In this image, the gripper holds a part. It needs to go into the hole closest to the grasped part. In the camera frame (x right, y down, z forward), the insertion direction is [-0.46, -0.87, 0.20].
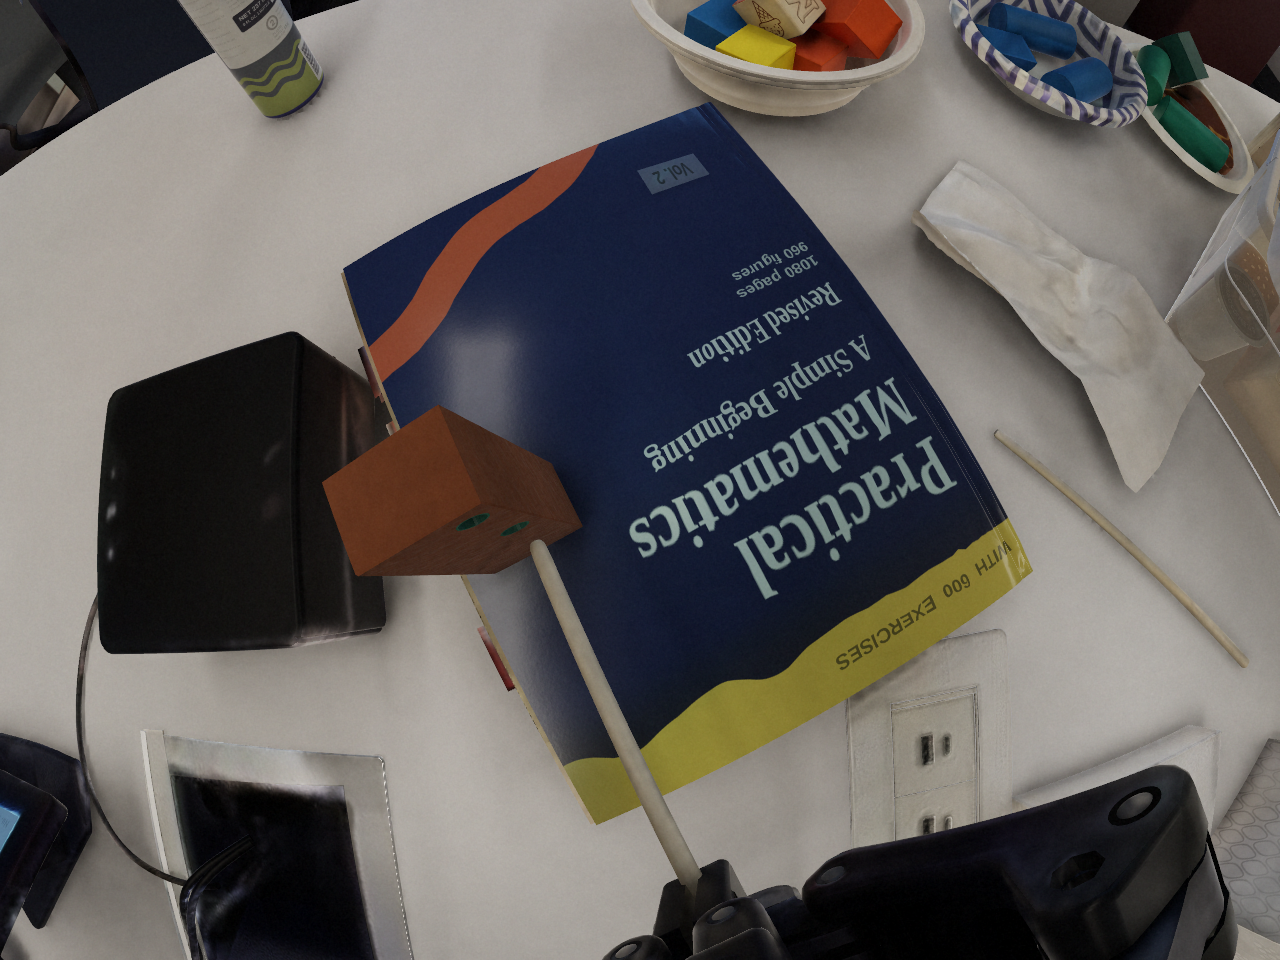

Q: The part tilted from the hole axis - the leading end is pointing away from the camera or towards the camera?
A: away

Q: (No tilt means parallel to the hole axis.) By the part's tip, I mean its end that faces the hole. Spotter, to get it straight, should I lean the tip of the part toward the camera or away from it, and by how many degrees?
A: Toward the camera, 18°

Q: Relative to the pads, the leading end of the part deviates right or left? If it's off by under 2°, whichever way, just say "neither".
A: neither

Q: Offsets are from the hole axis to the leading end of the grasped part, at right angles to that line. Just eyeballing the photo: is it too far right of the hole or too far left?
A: It's too far right.

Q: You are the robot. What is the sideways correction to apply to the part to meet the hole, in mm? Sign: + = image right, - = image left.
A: -3.4 mm

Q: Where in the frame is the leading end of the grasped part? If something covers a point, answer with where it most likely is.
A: (536, 543)

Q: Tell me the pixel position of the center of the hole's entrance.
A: (514, 528)

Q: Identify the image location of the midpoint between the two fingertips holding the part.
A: (713, 905)

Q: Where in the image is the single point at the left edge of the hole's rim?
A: (502, 534)

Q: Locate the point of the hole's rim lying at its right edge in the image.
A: (527, 522)

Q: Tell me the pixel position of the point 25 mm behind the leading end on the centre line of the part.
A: (571, 626)

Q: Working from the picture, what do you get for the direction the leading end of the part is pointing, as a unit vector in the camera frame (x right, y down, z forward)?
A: [-0.42, -0.76, 0.49]

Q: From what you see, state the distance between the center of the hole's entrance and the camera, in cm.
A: 16.2 cm

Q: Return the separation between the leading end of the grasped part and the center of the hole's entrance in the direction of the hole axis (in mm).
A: 5.9

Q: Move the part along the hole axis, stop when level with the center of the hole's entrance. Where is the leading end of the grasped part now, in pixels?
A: (526, 523)

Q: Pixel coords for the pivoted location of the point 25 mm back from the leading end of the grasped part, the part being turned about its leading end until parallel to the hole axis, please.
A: (579, 629)

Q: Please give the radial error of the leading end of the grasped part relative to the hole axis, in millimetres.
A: 3.4
